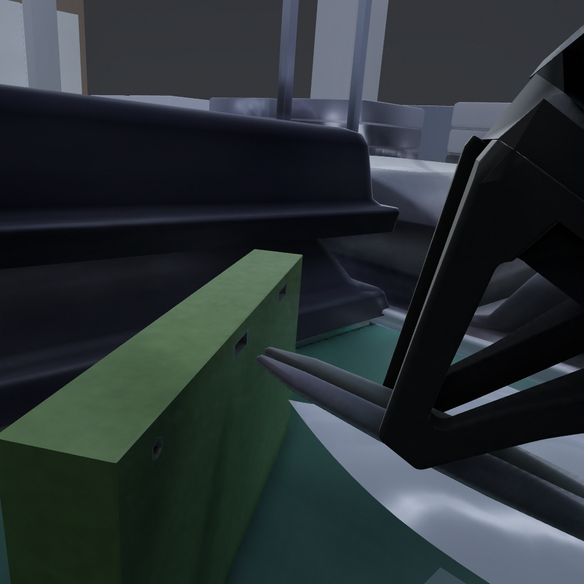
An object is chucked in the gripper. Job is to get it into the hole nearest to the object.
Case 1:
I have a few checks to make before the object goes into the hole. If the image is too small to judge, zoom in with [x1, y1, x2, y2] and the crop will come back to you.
[140, 230, 380, 470]
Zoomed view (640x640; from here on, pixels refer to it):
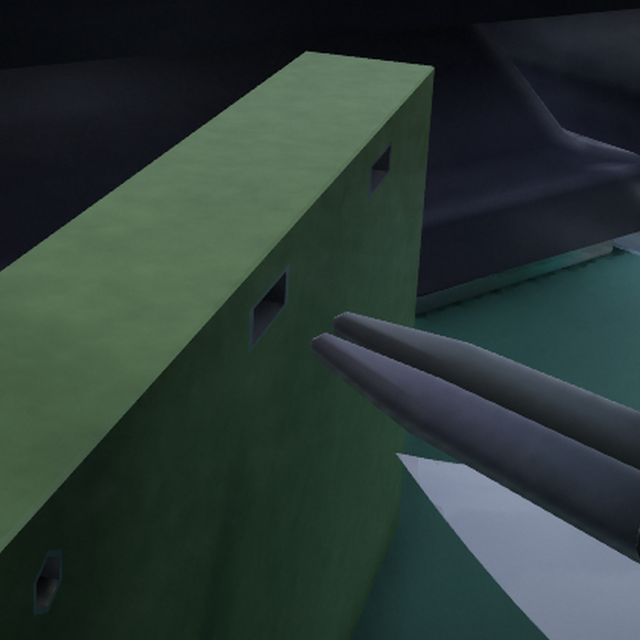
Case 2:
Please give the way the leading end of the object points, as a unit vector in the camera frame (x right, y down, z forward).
[-0.90, -0.41, 0.15]
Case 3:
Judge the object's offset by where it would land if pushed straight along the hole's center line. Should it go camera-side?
No.
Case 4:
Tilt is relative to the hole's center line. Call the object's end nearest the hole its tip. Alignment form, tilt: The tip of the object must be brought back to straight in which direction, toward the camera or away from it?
The tip must be brought back 3.3° away from the camera.
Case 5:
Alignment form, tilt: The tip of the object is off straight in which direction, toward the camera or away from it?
The tip is off straight by 3.3° toward the camera.
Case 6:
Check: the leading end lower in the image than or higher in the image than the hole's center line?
lower
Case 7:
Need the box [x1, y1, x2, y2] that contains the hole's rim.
[252, 270, 286, 345]
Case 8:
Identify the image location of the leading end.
(319, 329)
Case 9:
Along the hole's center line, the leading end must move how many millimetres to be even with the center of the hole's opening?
7 mm
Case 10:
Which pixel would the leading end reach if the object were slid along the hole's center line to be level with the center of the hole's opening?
(259, 319)
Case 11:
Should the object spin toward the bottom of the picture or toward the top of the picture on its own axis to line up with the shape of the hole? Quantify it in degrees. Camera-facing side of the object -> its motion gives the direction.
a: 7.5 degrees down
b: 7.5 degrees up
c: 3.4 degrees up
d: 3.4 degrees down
b
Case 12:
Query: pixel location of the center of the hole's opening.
(269, 306)
